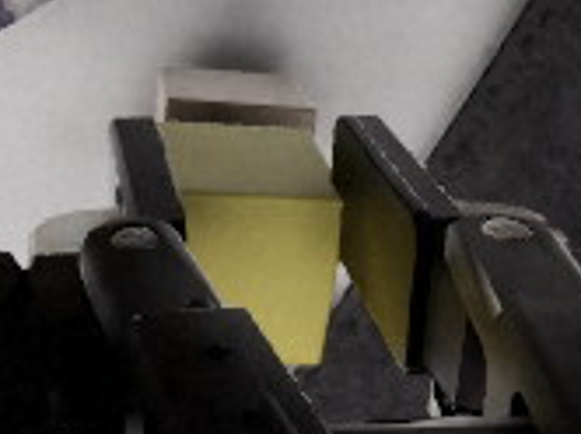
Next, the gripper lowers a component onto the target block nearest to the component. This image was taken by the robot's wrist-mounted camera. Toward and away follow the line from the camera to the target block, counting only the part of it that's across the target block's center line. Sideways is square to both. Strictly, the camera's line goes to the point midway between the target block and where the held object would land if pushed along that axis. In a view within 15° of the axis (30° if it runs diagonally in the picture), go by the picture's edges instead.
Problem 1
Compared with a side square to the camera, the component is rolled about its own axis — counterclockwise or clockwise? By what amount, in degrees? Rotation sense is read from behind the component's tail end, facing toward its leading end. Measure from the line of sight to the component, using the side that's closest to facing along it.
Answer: 26 deg clockwise
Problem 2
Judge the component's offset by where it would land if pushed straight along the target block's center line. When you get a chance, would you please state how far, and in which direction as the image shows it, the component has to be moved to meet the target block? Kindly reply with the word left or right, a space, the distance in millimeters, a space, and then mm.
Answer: right 6.1 mm
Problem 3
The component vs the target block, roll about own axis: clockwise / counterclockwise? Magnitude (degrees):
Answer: 0 deg
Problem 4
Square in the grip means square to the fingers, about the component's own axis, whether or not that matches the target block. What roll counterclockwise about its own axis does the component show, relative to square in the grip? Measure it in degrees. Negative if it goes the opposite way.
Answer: -6
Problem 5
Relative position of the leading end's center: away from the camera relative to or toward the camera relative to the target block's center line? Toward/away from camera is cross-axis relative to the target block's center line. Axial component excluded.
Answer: away
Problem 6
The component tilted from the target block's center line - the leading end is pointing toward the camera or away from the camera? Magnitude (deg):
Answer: 8 deg toward
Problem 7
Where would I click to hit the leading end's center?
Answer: (214, 200)
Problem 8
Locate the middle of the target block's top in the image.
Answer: (235, 162)
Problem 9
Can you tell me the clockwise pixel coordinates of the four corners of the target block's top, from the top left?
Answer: (166, 96), (319, 108), (303, 226), (154, 214)
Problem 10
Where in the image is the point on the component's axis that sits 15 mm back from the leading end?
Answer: (230, 240)
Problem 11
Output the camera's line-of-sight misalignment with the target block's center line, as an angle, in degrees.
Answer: 18
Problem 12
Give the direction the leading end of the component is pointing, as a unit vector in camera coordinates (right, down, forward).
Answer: [-0.03, -0.34, 0.94]
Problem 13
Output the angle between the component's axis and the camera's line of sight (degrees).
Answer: 28
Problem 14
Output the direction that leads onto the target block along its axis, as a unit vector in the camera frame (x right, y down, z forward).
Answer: [0.02, -0.21, 0.98]
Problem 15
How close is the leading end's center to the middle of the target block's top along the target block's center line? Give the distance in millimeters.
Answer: 5.4 mm
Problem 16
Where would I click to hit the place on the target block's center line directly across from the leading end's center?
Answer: (240, 171)
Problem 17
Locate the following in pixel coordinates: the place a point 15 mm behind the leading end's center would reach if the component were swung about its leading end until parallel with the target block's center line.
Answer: (225, 229)
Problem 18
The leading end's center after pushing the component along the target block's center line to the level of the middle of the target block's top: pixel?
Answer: (210, 190)
